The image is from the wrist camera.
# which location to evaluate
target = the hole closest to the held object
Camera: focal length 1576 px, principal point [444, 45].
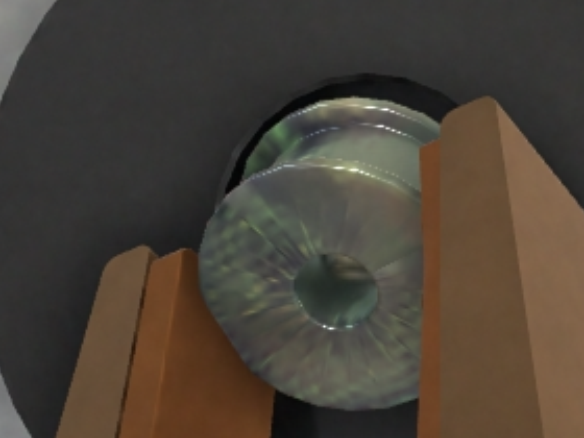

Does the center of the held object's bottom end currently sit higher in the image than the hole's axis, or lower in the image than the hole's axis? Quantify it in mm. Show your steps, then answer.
Leading end at [369, 217], hole at [366, 225]
Gap along the axis ≈ 8.8 mm
Pushed straight in, it lands at [369, 216]
Its miss has a component of 8.4 px toward the top of the picture
Scale that way ≈ 12.18 px/mm
Offset = 8.4 / 12.18 = 0.7 mm
Final answer: 0.7 mm higher
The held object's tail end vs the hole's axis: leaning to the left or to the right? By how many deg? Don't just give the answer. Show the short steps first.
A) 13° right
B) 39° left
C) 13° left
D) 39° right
Leading end at [369, 217]
10 mm back along its center line: [338, 286]
If it were straight, that would be at [369, 217]
The difference has a component of 30.8 px to the left
At about 14.1 px/mm, that's 30.8 / 14.1 = 2.2 mm
Its tail end leans asin(2.2 / 10) = 13° that way, so its leading end points to the right
Final answer: C
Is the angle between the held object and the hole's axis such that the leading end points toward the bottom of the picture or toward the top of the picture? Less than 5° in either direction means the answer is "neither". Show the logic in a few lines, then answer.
Leading end at [369, 217]
10 mm back along its center line: [338, 286]
If it were straight, that would be at [369, 217]
The difference has a component of 69.7 px toward the bottom of the picture
At about 14.2 px/mm, that's 69.7 / 14.2 = 4.9 mm
Its tail end leans asin(4.9 / 10) = 29° that way, so its leading end points toward the top of the picture
Final answer: Up
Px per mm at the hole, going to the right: 12.1
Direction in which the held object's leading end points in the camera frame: [0.18, -0.40, 0.90]
